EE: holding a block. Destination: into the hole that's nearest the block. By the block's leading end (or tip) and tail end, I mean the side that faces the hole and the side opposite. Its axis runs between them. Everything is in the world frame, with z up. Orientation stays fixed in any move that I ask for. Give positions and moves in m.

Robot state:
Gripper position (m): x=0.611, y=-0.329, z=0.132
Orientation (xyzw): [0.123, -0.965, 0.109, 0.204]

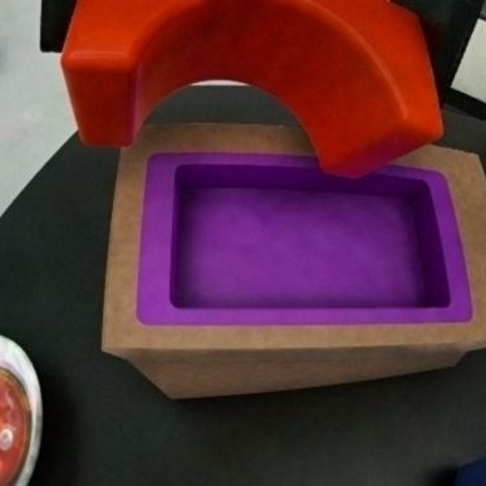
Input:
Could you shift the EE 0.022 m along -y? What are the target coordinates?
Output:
x=0.611, y=-0.351, z=0.132
